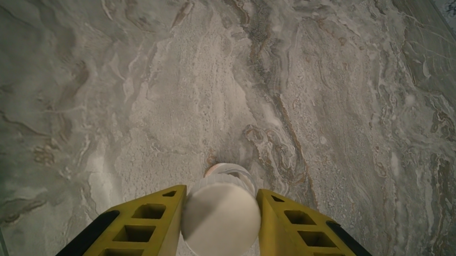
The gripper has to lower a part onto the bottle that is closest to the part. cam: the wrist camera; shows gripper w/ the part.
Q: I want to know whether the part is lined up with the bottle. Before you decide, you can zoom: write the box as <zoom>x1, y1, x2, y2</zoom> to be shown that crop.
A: <zoom>140, 96, 300, 256</zoom>
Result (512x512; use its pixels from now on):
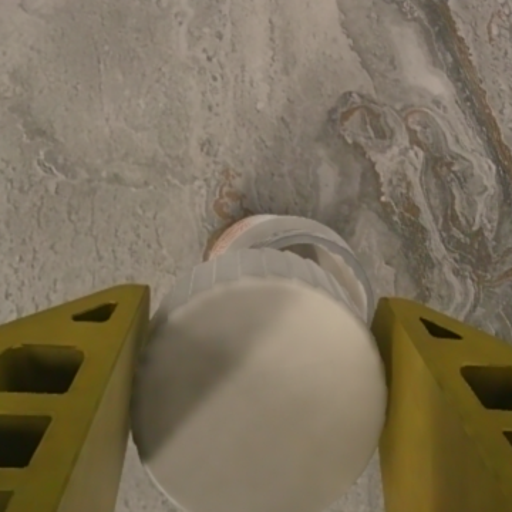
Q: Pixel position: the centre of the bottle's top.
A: [304, 310]
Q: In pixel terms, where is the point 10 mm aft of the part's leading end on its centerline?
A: [259, 387]
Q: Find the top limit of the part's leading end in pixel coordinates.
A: [258, 246]
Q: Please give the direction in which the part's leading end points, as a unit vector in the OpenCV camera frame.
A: [-0.09, -0.01, 1.00]
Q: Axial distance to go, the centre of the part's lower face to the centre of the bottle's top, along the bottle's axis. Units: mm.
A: Unclear from nearly end-on: about 21 to 36 mm. A look from the side would settle it.
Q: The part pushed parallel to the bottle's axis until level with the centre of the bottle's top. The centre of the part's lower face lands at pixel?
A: [242, 327]
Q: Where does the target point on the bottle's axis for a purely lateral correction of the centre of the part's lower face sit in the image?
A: [333, 338]
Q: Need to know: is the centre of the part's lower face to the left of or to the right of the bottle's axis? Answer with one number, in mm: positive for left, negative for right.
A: 15
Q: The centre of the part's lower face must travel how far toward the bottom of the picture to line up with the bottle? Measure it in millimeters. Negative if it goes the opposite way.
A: -3
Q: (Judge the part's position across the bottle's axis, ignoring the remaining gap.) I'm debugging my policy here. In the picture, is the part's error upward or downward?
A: Downward
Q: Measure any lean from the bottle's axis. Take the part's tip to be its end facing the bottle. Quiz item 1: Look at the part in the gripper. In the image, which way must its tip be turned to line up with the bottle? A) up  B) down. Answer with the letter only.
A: B
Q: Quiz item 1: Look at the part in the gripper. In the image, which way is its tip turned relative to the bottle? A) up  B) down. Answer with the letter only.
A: A
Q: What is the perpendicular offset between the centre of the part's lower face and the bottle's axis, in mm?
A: 15
